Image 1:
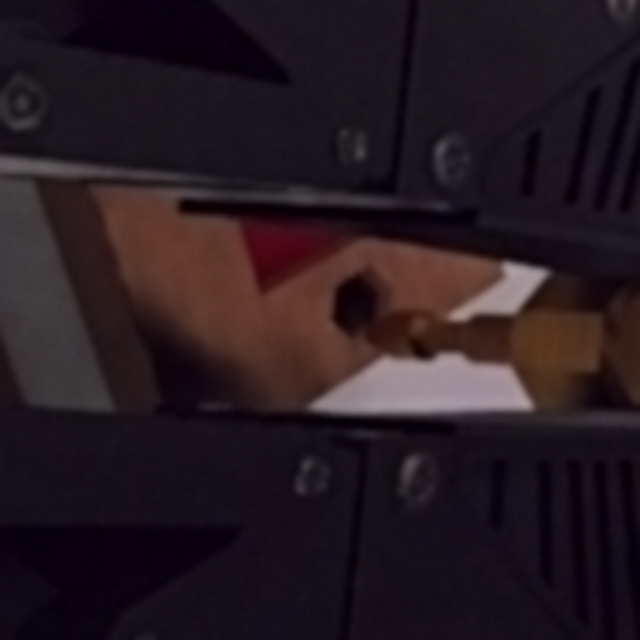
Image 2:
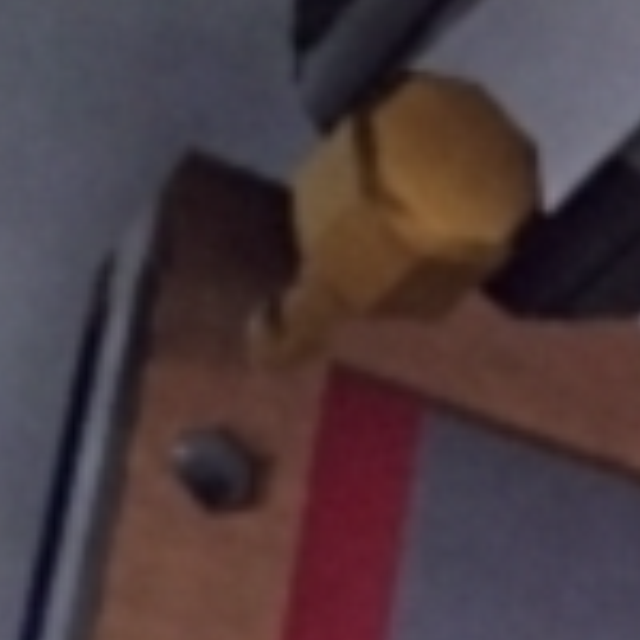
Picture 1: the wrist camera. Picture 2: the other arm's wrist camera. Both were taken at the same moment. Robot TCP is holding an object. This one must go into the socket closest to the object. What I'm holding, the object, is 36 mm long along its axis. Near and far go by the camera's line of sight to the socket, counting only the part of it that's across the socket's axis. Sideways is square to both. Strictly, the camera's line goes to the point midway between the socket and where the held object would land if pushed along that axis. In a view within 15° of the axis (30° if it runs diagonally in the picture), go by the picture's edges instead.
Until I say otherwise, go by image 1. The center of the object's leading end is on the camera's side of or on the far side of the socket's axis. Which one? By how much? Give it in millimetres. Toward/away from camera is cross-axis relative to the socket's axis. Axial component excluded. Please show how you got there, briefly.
Image 1: leading end at [370, 333], socket at [362, 306]
Image 2: leading end at [263, 362], socket at [220, 462]
Let g be the gap along the axis, d the offset away from image 1's camera, and s the offset downward in image 1
s ≈ 3.0 mm
In image 1 it looks 1.1 mm out along the axis: 0.75 g + 0.66 d - 0.01 s = 1.1
In image 2 it looks 8.4 mm out along the axis: 0.52 g - 0.85 d + 0.03 s = 8.4
Solving: g = 6.6 mm, d = -5.8 mm
Answer: 5.8 mm to the camera's side

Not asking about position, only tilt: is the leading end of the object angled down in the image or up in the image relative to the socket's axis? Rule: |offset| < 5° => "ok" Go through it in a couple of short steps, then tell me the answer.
Leading end at [370, 333]
30 mm back along its center line: [601, 344]
If it were straight, that would be at [603, 349]
The difference has a component of 4.8 px up in the image
At about 9.04 px/mm, that's 4.8 / 9.04 = 0.5 mm
Its rear end leans asin(0.5 / 30) = 1° that way, so its leading end points down in the image
Answer: ok

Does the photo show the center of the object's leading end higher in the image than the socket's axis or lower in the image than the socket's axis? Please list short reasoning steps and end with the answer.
Leading end at [370, 333], socket at [362, 306]
Gap along the axis ≈ 6.5 mm
Pushed straight in, it lands at [321, 330]
Its miss has a component of 25.9 px down in the image
Scale that way ≈ 8.61 px/mm
Offset = 25.9 / 8.61 = 3.0 mm
Answer: lower
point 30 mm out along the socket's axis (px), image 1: [587, 321]
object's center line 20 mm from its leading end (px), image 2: [363, 256]
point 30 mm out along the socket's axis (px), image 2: [361, 308]
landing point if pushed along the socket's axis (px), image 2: [234, 394]
